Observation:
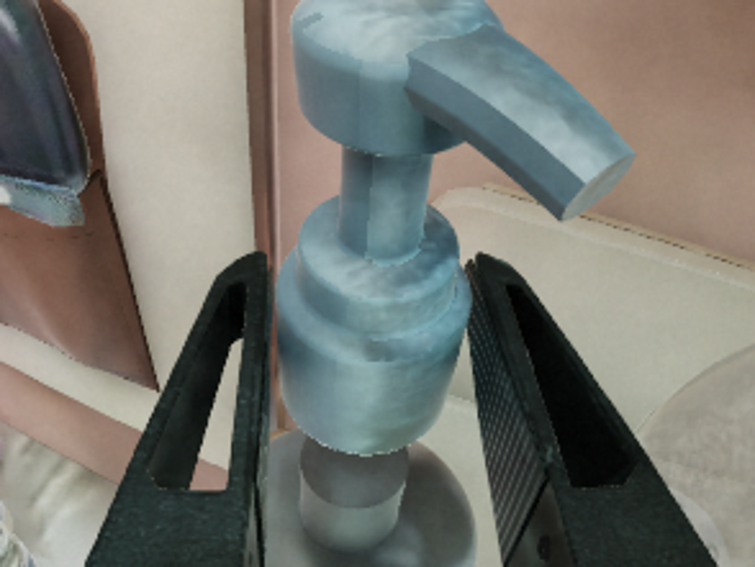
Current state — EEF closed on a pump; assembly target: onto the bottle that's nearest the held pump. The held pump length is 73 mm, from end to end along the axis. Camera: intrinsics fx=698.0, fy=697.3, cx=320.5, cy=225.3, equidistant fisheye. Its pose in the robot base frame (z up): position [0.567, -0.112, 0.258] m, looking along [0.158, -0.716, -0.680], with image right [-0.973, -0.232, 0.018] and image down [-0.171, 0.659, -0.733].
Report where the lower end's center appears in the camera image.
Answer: (364, 383)
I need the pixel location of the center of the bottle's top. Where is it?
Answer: (354, 459)
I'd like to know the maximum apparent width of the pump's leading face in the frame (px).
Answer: 166 px
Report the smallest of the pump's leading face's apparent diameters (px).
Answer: 136 px
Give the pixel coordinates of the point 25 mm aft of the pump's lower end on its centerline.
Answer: (374, 288)
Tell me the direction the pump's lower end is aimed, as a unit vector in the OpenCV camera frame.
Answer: [-0.02, 0.74, 0.68]
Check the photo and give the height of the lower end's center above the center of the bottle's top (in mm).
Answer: 32.2 mm
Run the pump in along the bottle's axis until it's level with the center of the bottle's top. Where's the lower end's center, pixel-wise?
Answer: (353, 466)
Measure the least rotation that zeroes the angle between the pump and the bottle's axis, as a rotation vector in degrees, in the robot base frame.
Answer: [0, 0, 0]
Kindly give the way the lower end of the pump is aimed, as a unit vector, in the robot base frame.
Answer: [0.00, 0.00, -1.00]
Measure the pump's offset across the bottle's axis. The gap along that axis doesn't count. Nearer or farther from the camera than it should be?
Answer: nearer
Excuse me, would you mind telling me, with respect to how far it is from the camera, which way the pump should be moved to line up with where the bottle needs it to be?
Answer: Farther from the camera
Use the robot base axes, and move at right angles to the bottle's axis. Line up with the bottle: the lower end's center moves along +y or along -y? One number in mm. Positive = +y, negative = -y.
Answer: -1.8
